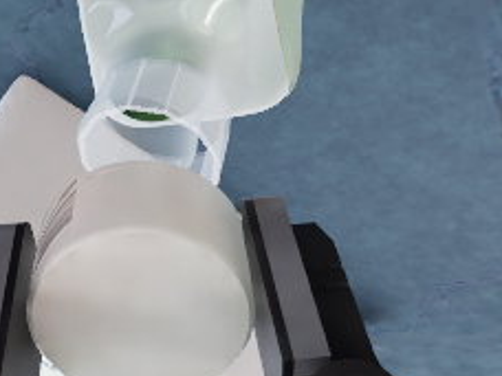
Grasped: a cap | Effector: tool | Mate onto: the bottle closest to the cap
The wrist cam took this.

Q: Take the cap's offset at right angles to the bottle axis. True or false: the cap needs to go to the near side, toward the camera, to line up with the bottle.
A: False

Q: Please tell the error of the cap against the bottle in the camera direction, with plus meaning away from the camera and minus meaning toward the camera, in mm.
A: -10.4 mm

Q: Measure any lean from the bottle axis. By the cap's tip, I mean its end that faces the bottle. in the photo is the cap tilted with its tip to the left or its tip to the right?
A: left

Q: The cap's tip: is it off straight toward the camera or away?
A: Away, by 19°.

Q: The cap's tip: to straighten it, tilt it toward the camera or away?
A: Toward, by 19°.

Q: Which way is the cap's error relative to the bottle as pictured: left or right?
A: Right

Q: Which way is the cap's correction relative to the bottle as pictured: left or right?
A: Left
